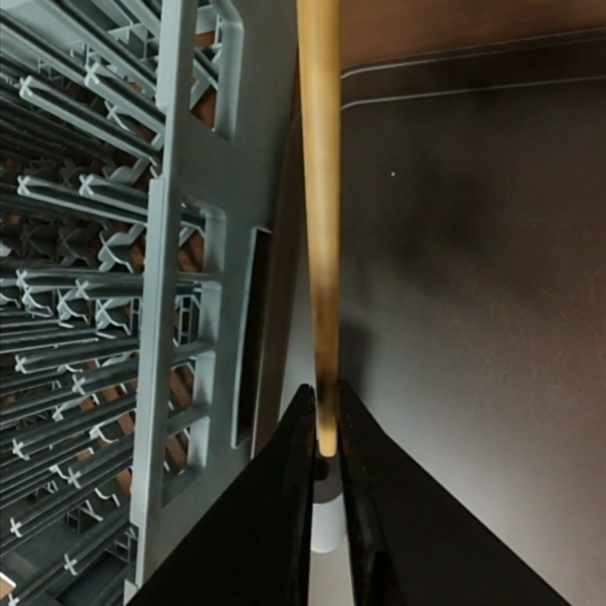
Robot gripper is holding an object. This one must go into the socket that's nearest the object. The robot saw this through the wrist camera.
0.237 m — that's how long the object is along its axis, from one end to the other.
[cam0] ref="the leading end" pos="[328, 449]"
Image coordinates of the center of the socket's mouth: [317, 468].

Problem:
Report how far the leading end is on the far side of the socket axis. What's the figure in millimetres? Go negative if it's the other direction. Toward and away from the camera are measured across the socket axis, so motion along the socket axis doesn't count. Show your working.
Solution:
Leading end at [328, 449], socket at [317, 468]
Gap along the axis ≈ 10.6 mm
Pushed straight in, it lands at [328, 462]
Its miss has a component of 5.7 px further from the camera
Scale that way ≈ 2.35 px/mm
Offset = 5.7 / 2.35 = 2.4 mm
So: +2.4
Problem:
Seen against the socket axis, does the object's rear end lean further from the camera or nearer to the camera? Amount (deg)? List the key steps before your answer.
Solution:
Leading end at [328, 449]
50 mm back along its center line: [326, 362]
If it were straight, that would be at [325, 362]
The difference has a component of 0.0 px further from the camera
At about 2.21 px/mm, that's 0.0 / 2.21 = 0.0 mm
Its rear end leans asin(0.0 / 50) = 0° that way
So: 0 degrees
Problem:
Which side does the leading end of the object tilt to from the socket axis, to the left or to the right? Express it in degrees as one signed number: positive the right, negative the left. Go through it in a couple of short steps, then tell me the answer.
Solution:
Leading end at [328, 449]
50 mm back along its center line: [326, 362]
If it were straight, that would be at [325, 362]
The difference has a component of 1.2 px to the right
At about 3.08 px/mm, that's 1.2 / 3.08 = 0.4 mm
Its rear end leans asin(0.4 / 50) = 0° that way
So: 0
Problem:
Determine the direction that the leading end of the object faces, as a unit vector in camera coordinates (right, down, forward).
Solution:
[0.06, 0.84, 0.54]
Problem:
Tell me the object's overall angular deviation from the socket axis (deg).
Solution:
0 degrees
